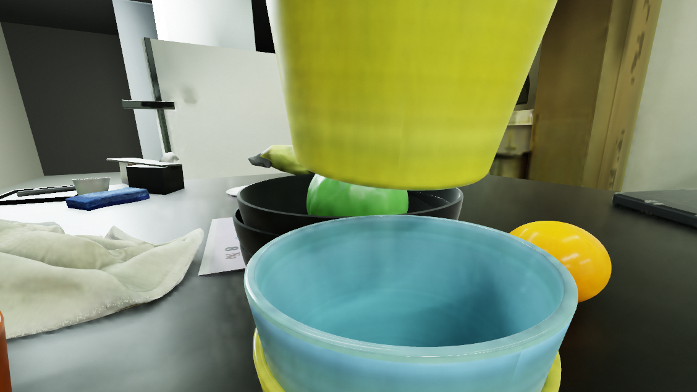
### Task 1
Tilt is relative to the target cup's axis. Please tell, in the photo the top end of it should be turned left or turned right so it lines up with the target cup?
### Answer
left
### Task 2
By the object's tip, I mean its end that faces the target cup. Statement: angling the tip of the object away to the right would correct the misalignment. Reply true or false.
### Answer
true
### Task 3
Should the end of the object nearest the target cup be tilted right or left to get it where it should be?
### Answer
right
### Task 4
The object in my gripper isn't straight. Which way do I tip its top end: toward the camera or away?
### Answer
Away from the camera.
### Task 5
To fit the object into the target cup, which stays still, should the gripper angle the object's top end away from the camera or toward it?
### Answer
Angle the top end 9 degrees away from the camera.
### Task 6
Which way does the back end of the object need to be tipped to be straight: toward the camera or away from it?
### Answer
The back end needs to be tipped away from the camera.
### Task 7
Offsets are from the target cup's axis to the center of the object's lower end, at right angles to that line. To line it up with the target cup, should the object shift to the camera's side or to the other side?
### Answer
the camera's side
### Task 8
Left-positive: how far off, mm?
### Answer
3 mm
